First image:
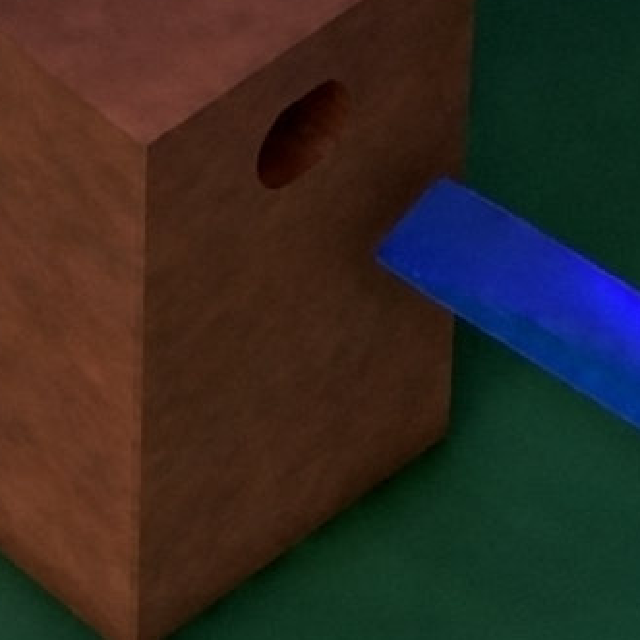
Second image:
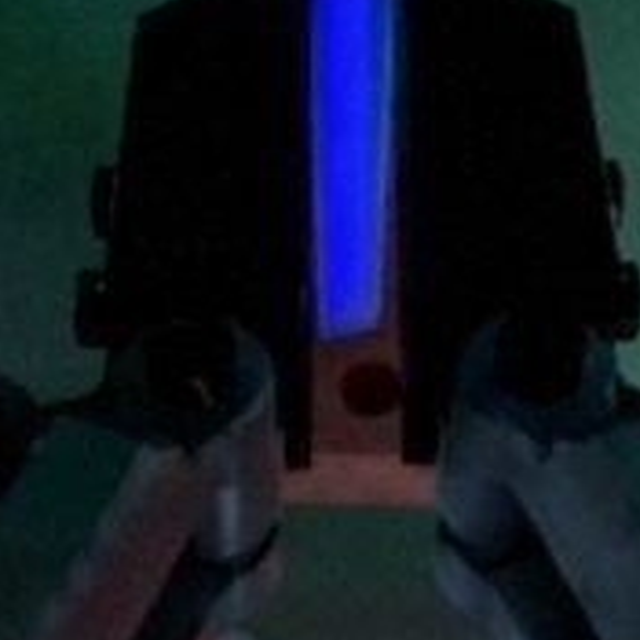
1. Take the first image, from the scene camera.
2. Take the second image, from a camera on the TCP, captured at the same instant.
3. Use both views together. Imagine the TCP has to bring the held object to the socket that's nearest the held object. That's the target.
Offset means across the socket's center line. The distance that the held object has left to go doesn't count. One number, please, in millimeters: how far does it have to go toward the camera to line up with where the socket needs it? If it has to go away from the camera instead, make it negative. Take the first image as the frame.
+7.6 mm

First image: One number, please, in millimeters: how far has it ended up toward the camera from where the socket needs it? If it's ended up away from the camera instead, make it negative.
-7.6 mm

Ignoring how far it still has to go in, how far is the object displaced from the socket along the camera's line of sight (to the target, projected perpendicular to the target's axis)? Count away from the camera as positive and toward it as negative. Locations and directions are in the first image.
+7.6 mm

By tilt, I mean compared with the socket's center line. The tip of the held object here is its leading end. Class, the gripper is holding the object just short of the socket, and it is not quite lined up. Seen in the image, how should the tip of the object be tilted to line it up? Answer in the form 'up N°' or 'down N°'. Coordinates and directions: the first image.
up 5.7°

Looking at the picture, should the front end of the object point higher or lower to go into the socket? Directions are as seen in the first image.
higher

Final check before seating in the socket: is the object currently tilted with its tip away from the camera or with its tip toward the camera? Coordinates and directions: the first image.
It is tilted with its tip 3.2° toward the camera.

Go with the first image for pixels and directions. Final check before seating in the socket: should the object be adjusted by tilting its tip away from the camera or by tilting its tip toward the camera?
It should be adjusted by tilting its tip 3.2° away from the camera.
